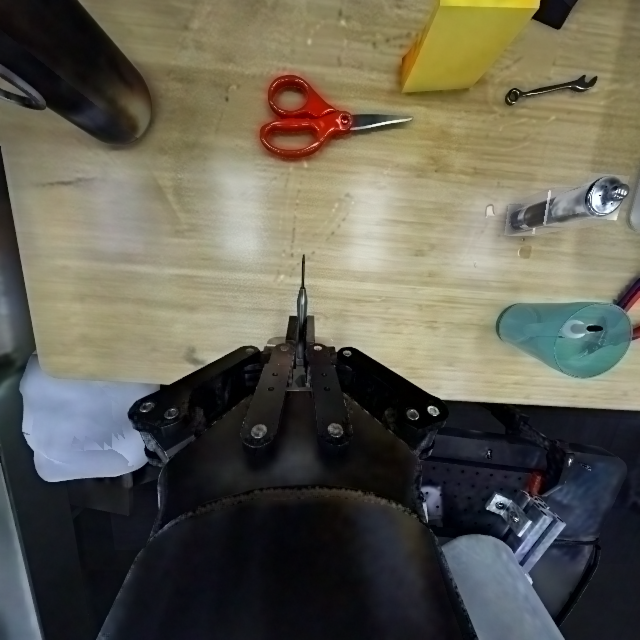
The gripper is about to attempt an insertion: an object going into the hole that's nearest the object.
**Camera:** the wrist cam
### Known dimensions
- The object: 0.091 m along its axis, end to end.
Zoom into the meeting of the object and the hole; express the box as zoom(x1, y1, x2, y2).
zoom(240, 320, 340, 420)
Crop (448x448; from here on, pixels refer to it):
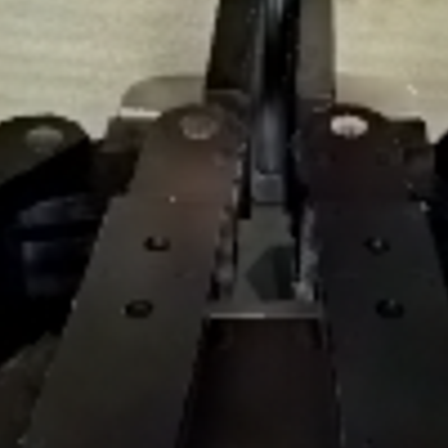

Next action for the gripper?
Swing the object's tail end 8.2 degrees to the left, pivoting on its leading end. Move the object 5.6 mm toward the viewer. Then guide it straight in.
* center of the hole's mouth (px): (288, 271)
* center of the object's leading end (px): (271, 194)
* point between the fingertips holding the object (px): (275, 33)
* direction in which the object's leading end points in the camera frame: [-0.07, 0.86, 0.50]
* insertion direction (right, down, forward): [0.08, 0.85, 0.51]
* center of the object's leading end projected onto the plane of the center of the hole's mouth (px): (280, 251)
